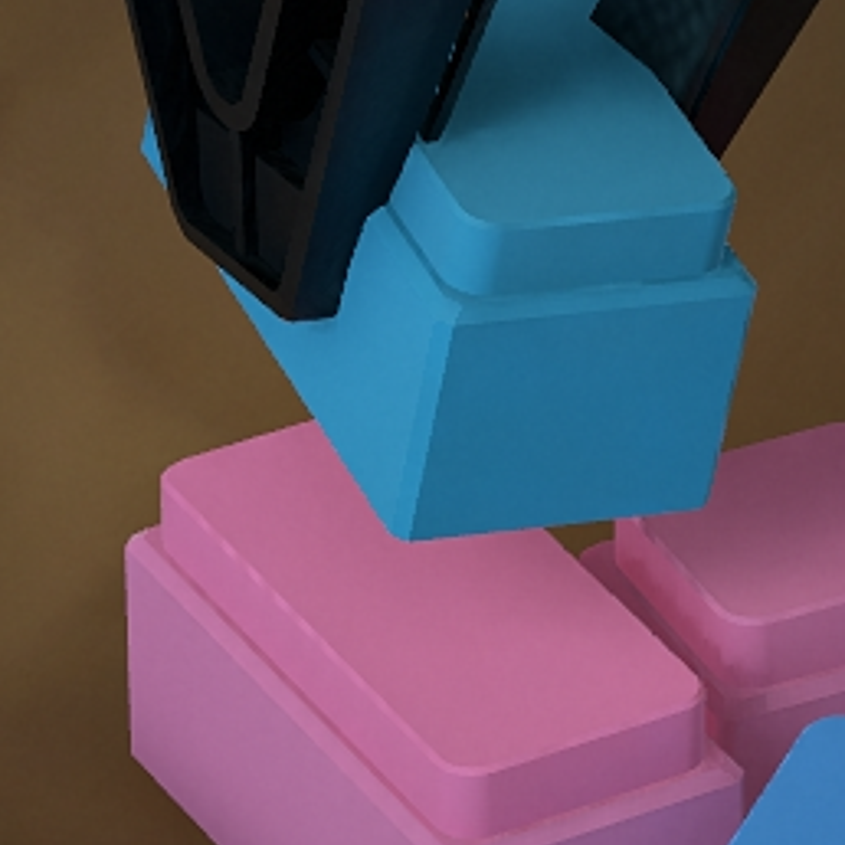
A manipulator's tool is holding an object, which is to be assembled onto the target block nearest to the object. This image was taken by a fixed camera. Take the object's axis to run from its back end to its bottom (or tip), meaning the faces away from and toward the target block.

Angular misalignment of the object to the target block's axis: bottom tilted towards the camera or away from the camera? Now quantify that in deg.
2° away
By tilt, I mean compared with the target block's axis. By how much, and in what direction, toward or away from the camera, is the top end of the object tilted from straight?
2° toward the camera
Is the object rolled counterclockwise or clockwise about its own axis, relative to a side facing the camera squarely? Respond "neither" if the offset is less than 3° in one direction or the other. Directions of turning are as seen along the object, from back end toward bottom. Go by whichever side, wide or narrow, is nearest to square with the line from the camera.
counterclockwise
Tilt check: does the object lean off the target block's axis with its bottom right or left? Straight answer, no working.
left
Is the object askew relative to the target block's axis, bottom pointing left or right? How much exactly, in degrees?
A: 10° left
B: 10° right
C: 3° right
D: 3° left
A
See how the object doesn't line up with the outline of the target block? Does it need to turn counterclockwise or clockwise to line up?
counterclockwise
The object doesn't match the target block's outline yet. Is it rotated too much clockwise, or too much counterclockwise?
It's rotated too much clockwise.
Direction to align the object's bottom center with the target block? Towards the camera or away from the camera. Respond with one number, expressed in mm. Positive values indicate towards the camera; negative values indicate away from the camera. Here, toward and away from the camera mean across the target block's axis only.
6.6
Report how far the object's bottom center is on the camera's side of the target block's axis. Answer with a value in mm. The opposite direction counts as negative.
-6.6
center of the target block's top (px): [429, 578]
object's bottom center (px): [419, 325]
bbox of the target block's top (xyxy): [143, 387, 724, 782]
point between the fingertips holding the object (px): [442, 219]
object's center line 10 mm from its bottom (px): [448, 184]
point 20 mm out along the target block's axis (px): [426, 286]
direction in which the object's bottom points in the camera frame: [-0.17, 0.81, 0.55]
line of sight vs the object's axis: 56°
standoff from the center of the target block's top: 13.3 mm
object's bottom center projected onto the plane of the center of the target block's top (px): [421, 517]
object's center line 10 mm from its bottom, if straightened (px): [418, 178]
